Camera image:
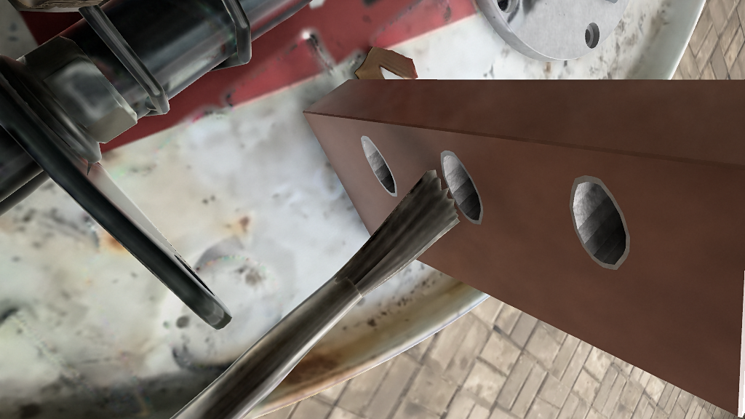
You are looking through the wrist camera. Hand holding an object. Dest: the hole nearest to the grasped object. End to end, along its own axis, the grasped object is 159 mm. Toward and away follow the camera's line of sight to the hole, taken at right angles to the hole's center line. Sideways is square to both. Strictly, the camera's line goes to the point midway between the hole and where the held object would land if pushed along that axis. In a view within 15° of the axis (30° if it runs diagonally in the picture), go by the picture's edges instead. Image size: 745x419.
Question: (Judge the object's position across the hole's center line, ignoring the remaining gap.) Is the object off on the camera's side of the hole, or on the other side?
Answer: the other side
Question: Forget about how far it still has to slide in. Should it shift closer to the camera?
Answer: Yes
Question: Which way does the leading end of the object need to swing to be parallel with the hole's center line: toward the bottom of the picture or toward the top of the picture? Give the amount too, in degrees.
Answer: 1 deg up
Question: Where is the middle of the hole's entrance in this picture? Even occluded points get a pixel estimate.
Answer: [462, 189]
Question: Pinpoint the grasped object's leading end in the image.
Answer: [446, 194]
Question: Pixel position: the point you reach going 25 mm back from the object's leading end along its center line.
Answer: [367, 264]
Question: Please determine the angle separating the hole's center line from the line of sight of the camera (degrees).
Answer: 60
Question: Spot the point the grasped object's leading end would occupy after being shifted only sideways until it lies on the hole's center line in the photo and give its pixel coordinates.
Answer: [456, 194]
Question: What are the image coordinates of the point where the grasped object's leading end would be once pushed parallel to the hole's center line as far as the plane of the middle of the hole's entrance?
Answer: [451, 189]
